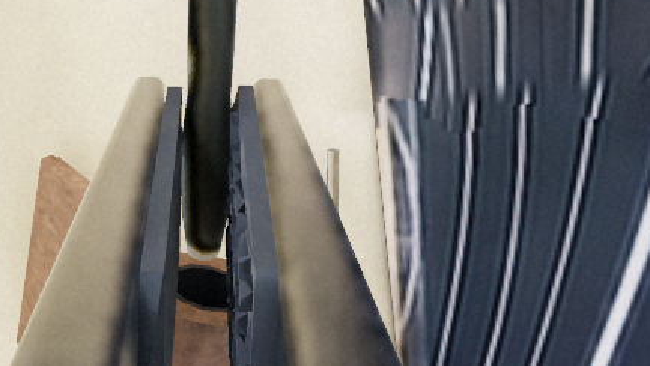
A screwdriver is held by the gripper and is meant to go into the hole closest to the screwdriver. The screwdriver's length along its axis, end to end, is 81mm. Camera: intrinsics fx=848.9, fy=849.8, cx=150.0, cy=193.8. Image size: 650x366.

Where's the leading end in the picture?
[203, 249]
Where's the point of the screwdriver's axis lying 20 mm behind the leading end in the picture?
[207, 136]
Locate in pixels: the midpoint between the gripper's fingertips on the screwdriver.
[206, 167]
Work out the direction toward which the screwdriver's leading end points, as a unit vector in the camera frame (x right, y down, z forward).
[0.01, 0.79, 0.61]
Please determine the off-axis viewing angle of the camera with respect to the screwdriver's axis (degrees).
48.9°
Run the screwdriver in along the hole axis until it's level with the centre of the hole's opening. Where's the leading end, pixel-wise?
[195, 283]
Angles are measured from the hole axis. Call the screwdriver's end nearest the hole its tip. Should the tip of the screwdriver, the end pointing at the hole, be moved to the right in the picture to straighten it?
No
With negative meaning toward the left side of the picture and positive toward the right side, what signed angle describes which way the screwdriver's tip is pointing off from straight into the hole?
+8.4°
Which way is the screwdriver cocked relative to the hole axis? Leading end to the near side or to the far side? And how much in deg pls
Far side, 13.8°
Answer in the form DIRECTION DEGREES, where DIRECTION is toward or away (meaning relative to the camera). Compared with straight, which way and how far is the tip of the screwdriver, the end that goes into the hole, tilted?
away 13.8
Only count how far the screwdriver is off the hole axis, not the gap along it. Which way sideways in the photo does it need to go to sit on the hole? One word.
right
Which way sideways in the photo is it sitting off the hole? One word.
left
